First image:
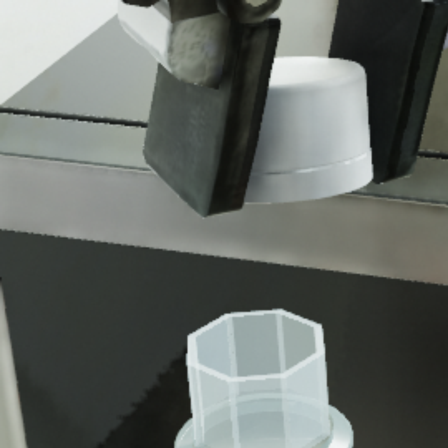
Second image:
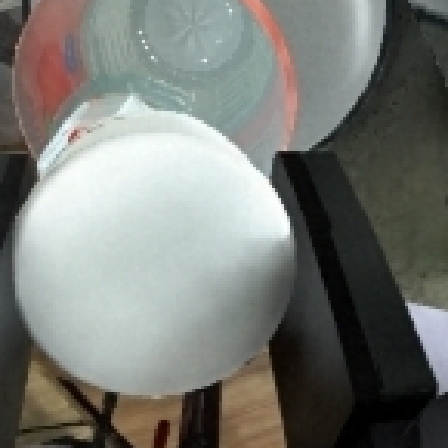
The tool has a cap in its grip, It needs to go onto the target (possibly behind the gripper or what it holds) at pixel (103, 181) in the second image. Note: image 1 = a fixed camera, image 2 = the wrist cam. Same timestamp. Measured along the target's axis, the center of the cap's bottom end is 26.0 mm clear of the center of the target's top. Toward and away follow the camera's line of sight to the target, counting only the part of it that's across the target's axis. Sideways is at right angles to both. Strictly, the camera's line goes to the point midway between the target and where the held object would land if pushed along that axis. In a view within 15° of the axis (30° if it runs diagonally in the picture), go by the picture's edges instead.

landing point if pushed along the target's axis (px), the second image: (168, 160)
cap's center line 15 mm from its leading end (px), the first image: (278, 99)
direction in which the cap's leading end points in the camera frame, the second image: [0.04, -0.09, 0.99]
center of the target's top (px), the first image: (255, 344)
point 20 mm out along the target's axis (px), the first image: (247, 243)
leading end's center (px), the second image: (149, 224)

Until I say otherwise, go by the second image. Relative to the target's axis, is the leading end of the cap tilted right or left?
left

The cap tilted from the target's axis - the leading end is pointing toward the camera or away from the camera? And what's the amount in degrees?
12° away

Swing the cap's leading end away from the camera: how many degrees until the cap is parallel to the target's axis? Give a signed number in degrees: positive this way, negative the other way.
-12
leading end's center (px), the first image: (284, 183)

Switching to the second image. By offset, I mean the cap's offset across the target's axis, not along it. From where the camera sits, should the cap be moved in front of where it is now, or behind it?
behind

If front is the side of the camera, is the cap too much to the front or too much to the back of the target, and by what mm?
Too much to the front, 8.7 mm.
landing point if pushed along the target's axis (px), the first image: (293, 312)
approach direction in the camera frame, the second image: [0.17, -0.26, 0.95]
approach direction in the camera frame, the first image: [0.03, 0.89, 0.46]
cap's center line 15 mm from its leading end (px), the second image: (151, 261)
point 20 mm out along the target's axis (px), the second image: (76, 229)

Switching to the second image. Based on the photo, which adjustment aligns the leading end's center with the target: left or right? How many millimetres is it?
9.3 mm left
